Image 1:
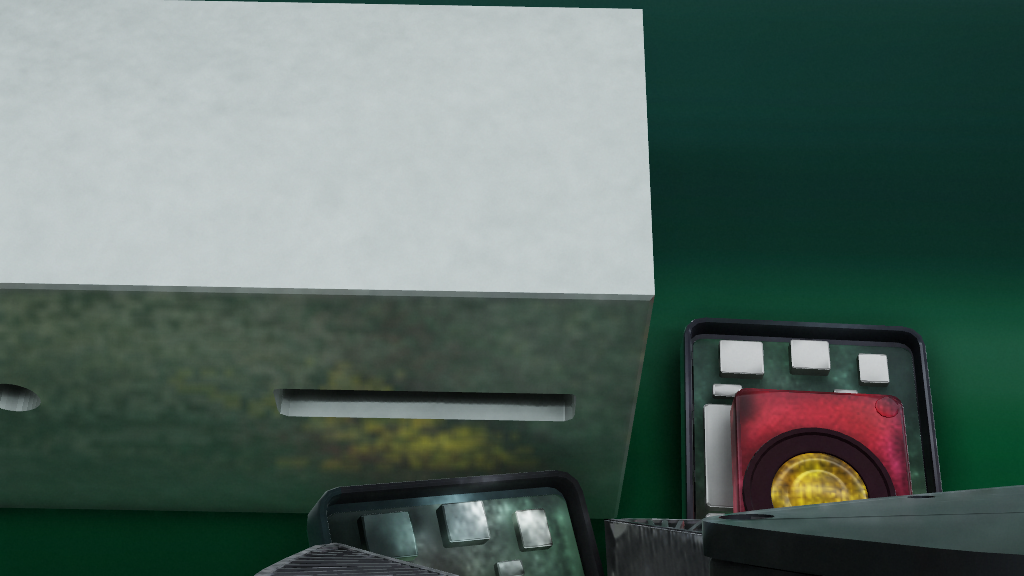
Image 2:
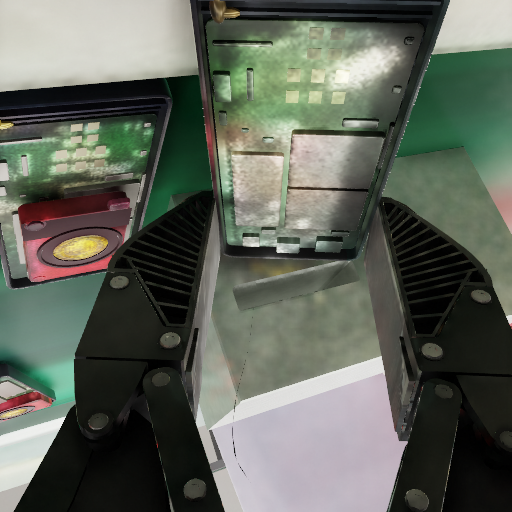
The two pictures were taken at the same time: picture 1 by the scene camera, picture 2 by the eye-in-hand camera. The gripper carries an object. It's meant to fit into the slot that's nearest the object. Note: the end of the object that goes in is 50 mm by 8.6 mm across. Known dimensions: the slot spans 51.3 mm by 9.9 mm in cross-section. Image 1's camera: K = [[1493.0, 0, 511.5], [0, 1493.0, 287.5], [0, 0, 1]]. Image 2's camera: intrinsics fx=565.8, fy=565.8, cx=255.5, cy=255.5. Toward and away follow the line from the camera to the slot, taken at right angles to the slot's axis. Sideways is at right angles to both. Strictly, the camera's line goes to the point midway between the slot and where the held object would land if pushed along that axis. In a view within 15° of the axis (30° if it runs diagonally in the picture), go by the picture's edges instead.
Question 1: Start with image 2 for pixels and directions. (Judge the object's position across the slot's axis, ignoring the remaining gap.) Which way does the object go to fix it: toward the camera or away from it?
Toward the camera, 3.1 mm.
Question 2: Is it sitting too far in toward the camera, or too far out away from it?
Too far out away from it
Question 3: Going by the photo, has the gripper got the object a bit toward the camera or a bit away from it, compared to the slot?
A bit away from the camera, 3.1 mm.
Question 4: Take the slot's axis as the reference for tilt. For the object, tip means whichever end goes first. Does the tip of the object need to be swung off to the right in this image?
No.
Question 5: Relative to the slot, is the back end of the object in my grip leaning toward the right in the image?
No
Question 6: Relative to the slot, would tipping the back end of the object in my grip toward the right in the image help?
Yes
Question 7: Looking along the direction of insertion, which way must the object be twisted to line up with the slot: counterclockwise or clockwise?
counterclockwise
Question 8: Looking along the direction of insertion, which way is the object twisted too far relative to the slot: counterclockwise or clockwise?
clockwise
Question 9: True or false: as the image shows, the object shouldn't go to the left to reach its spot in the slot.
True
